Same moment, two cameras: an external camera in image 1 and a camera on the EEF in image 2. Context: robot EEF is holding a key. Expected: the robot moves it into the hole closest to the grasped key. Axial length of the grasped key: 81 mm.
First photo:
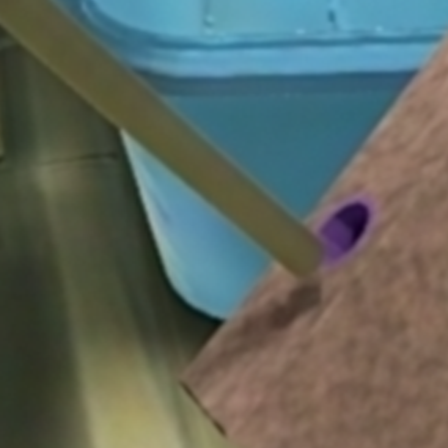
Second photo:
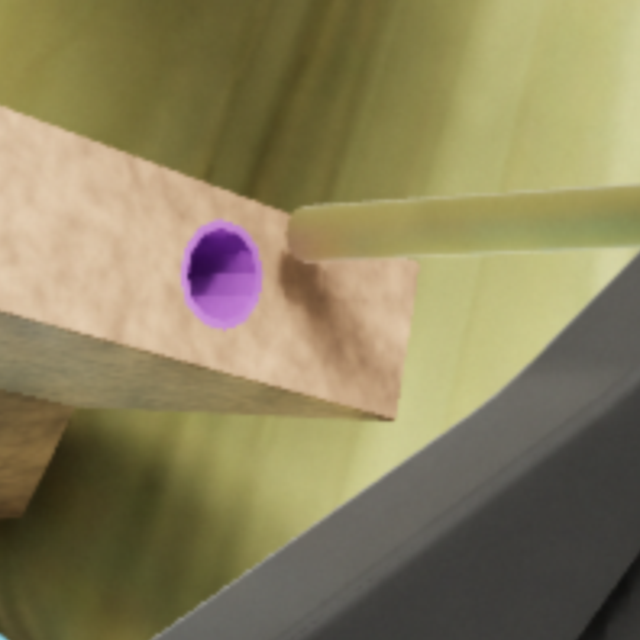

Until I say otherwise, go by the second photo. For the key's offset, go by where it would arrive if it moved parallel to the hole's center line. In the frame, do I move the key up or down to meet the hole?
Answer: down
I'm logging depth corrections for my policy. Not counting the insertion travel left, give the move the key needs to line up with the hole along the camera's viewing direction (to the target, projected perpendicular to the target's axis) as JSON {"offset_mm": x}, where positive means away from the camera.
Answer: {"offset_mm": -6}
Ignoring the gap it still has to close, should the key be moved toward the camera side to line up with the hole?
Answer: Yes
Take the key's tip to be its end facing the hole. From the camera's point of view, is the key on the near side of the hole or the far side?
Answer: The far side.
